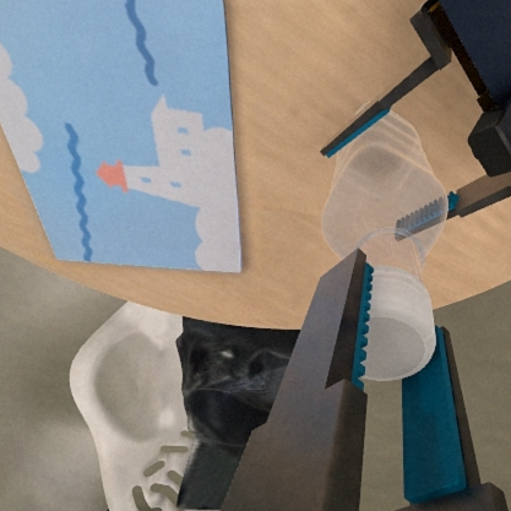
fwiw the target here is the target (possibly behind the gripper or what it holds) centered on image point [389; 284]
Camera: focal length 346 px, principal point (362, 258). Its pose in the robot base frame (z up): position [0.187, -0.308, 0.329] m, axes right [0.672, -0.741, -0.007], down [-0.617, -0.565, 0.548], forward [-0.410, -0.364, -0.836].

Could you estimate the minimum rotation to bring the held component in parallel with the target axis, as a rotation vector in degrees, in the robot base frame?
[2, 3, 0]
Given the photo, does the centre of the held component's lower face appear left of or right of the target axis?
Left
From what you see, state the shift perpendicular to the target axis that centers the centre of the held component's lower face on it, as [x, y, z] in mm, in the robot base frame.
[-2.6, -8.0, 0.0]
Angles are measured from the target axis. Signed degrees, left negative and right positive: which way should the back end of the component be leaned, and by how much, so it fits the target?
+4°
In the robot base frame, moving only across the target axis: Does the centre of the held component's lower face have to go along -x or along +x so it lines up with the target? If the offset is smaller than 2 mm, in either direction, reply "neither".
-x
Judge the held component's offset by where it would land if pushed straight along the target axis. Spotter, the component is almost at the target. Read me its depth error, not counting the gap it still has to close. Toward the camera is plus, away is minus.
+7.7 mm
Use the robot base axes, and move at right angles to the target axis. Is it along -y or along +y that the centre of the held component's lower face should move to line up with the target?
-y
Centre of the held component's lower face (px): (381, 300)
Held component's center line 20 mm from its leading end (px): (379, 345)
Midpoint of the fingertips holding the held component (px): (387, 307)
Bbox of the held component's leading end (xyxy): [336, 262, 428, 333]
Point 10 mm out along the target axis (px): (391, 301)
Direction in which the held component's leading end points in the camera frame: [0.07, -0.56, 0.83]
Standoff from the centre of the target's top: 18.4 mm
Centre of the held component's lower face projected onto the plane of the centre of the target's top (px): (379, 269)
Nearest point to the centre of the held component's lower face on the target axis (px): (392, 316)
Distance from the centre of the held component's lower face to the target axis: 8.4 mm
